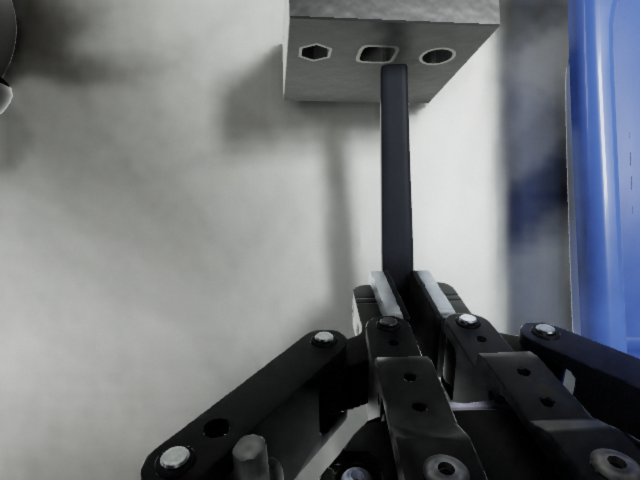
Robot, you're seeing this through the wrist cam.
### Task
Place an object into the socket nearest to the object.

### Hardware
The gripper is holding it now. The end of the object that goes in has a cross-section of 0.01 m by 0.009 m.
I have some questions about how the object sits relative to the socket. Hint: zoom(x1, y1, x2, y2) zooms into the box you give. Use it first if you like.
zoom(320, 30, 460, 170)
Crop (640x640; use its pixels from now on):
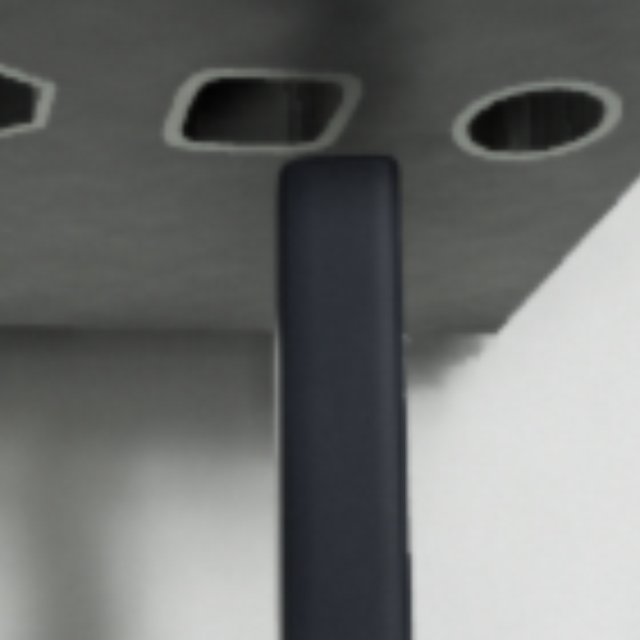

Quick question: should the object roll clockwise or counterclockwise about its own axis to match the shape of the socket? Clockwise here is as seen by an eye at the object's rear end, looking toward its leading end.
clockwise

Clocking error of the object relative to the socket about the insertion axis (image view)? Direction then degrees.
CCW 9 deg

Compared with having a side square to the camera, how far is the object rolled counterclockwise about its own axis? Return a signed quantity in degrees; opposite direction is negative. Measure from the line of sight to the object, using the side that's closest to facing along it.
-7

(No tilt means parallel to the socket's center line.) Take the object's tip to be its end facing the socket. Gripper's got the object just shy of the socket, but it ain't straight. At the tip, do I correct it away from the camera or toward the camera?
Away

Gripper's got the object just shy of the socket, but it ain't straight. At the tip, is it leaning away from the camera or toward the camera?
Toward

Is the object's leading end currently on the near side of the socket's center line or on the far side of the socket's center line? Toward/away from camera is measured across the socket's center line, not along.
far side

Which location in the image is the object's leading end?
[335, 172]

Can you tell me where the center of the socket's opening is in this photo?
[261, 112]

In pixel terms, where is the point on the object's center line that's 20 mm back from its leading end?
[340, 419]

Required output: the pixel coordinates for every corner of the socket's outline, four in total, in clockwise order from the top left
[201, 76], [353, 81], [316, 147], [174, 142]

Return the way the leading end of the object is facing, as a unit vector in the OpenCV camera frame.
[-0.02, -1.00, -0.01]

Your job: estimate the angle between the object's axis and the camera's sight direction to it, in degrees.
70

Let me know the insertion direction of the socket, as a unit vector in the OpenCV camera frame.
[-0.02, -1.00, 0.07]

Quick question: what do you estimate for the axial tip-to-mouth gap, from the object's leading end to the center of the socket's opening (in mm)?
3.7

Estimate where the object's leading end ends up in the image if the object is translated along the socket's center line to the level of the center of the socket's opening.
[333, 128]

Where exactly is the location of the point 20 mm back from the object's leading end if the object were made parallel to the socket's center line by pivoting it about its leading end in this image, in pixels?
[343, 413]
